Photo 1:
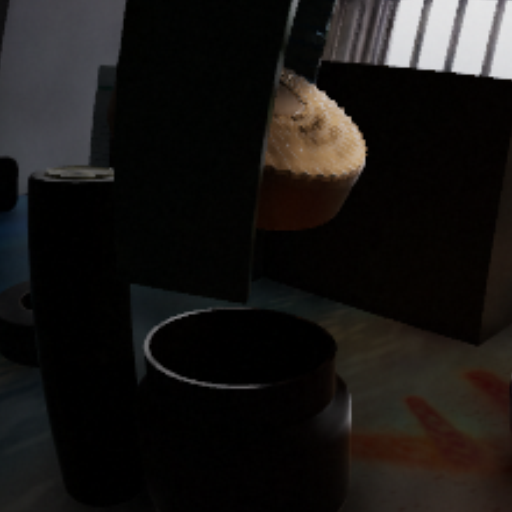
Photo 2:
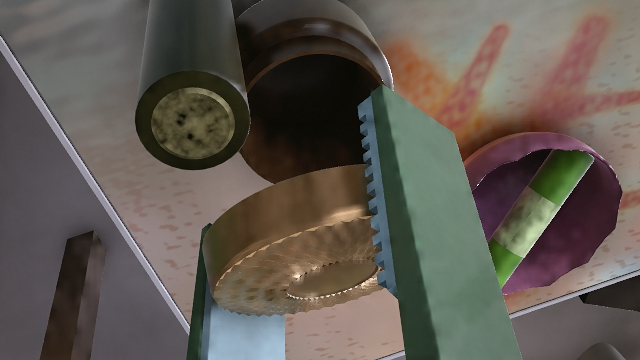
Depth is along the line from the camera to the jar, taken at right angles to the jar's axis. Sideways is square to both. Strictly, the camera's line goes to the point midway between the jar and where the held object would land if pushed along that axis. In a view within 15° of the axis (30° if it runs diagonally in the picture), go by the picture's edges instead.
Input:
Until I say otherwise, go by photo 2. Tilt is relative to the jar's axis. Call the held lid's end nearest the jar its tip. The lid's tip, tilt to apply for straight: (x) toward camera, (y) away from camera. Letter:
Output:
y

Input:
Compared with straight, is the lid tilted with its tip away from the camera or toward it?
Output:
It's tilted with its tip toward the camera.

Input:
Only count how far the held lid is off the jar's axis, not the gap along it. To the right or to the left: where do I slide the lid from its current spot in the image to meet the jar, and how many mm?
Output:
To the right, 7 mm
